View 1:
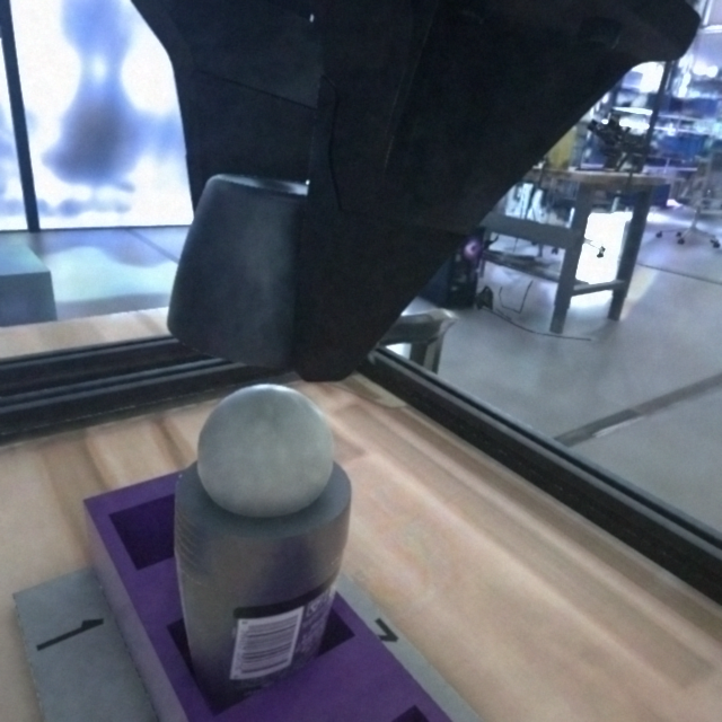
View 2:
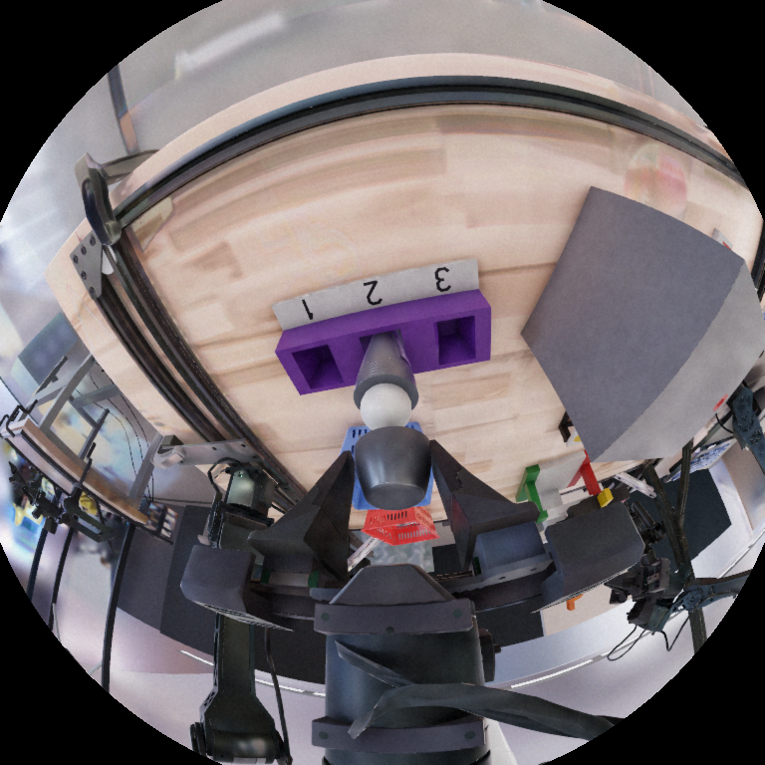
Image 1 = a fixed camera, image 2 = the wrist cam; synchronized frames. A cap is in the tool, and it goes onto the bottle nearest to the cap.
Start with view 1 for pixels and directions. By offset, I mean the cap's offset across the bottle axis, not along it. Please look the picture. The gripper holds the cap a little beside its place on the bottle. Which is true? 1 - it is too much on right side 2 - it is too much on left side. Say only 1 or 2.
1

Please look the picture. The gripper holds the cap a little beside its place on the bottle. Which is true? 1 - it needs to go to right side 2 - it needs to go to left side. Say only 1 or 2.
2

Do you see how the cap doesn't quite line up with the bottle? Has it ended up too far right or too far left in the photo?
It's ended up too far right.

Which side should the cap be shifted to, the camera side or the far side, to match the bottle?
The far side, 3 mm.

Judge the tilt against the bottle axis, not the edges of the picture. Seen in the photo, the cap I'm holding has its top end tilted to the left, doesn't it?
No

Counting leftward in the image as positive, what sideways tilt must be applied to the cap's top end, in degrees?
5°

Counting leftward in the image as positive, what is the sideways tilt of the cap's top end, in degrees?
-5°
